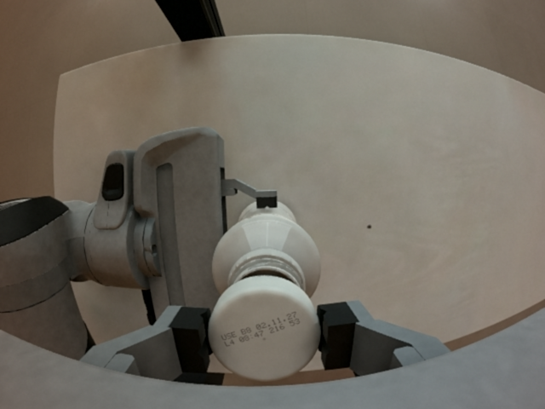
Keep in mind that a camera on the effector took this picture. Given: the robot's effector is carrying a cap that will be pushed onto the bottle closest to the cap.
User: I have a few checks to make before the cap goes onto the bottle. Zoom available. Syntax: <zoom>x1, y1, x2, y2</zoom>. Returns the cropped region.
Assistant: <zoom>160, 210, 320, 370</zoom>
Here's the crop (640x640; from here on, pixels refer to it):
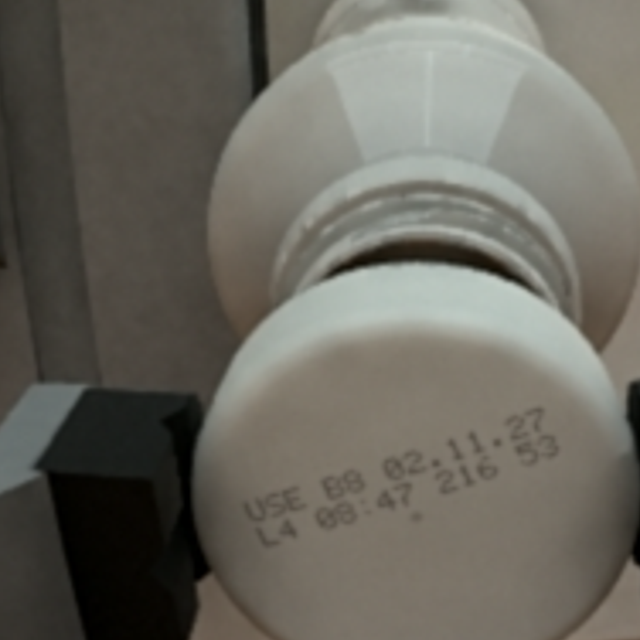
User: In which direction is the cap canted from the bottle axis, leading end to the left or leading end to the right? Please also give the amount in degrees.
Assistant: left, 0.1°
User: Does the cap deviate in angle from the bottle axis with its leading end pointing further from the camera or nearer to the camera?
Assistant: further
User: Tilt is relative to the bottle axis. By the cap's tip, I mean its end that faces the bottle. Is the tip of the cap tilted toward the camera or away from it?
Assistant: away
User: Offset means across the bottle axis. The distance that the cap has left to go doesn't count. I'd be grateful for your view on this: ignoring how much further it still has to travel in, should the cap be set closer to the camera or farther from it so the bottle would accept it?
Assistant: farther
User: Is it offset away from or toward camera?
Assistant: Toward
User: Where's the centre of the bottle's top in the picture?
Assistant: [424, 363]
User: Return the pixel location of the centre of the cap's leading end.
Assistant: [417, 455]
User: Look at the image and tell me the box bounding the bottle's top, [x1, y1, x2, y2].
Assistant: [280, 229, 568, 481]
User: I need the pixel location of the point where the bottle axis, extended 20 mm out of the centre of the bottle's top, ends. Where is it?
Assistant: [423, 453]
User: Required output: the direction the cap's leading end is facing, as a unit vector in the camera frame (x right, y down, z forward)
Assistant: [-0.02, 0.00, 1.00]
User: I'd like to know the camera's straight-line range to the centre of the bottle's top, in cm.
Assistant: 12.1 cm
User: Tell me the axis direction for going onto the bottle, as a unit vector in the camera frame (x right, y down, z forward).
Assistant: [-0.02, -0.10, 1.00]
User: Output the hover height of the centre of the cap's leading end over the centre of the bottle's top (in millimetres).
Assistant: 23.3 mm
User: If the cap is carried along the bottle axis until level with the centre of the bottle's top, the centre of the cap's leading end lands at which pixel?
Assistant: [419, 348]
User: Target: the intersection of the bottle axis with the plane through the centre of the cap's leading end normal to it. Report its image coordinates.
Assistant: [423, 471]
